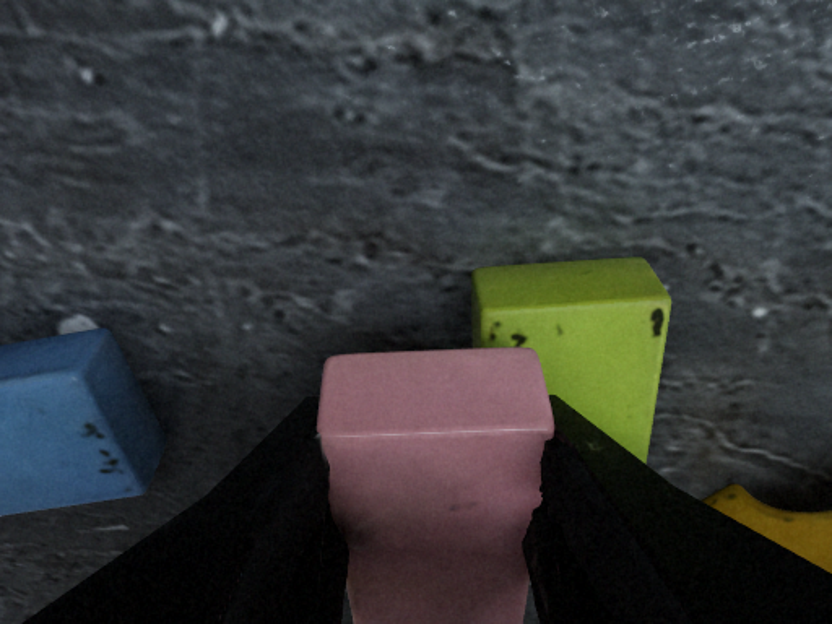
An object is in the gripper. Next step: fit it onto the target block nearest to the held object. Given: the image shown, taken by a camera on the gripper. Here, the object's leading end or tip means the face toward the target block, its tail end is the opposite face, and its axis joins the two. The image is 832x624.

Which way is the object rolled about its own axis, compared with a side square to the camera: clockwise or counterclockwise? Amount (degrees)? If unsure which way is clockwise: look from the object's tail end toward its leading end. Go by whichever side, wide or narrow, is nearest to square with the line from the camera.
Clockwise, 1°

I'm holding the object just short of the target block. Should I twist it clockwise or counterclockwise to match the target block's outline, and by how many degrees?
Counterclockwise, 2 degrees.

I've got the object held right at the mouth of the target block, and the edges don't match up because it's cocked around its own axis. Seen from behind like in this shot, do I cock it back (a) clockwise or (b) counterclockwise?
b

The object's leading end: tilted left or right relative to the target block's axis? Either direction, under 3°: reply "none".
none

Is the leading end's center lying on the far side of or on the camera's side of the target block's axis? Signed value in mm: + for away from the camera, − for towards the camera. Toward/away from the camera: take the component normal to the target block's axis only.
-5.0

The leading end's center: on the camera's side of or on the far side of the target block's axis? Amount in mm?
Camera's side, 5.0 mm

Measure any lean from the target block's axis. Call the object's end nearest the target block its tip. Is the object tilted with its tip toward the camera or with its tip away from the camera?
It's tilted 9° with its tip toward the camera.
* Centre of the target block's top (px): (567, 451)
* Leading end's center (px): (433, 479)
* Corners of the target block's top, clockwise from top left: (479, 310), (676, 297), (634, 559), (484, 568)
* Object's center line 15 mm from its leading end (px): (438, 562)
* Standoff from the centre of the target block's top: 6.4 mm
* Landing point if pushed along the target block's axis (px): (432, 452)
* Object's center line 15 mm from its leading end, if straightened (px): (437, 553)
